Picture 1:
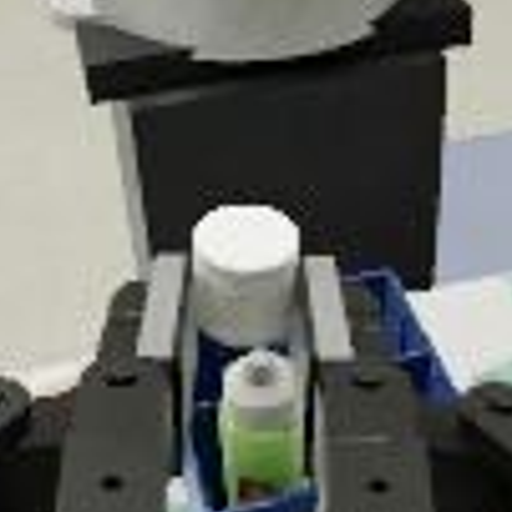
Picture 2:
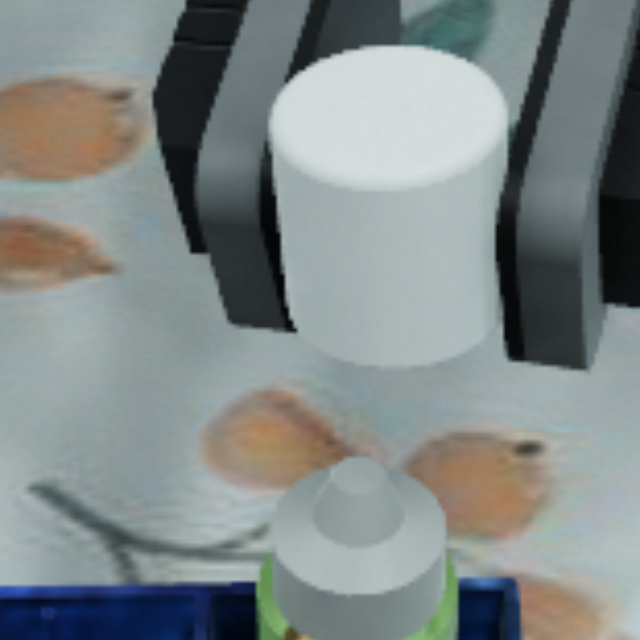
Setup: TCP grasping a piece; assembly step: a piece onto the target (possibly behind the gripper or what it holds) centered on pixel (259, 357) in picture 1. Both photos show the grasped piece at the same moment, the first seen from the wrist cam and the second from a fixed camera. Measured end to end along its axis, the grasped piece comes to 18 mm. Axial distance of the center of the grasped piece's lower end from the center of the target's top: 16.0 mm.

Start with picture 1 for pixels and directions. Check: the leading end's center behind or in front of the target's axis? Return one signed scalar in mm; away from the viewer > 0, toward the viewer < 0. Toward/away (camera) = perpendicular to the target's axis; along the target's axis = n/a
-4.8
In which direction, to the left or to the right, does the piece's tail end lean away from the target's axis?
Right
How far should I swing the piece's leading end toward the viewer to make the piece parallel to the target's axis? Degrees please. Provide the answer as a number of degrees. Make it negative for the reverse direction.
1
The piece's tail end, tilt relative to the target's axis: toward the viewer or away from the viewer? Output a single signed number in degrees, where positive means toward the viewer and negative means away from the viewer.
1
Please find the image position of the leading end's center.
[244, 313]
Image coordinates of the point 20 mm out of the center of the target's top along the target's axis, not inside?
[254, 278]
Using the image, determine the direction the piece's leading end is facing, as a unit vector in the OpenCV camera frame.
[-0.01, 0.73, 0.69]
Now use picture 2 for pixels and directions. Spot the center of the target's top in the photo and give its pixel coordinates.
[358, 475]
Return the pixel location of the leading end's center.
[399, 297]
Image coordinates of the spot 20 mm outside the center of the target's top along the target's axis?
[359, 295]
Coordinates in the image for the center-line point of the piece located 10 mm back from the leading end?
[393, 196]
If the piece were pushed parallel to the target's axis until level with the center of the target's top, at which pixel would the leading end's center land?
[395, 439]
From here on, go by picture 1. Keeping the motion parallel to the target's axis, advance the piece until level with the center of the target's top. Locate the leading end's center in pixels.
[249, 375]
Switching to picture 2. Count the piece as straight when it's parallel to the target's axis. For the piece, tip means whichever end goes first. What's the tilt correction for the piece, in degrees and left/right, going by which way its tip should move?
4° left
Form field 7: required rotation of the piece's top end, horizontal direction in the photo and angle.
Right, 4°
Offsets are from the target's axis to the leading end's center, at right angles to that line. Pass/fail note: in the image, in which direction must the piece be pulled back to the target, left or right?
Left
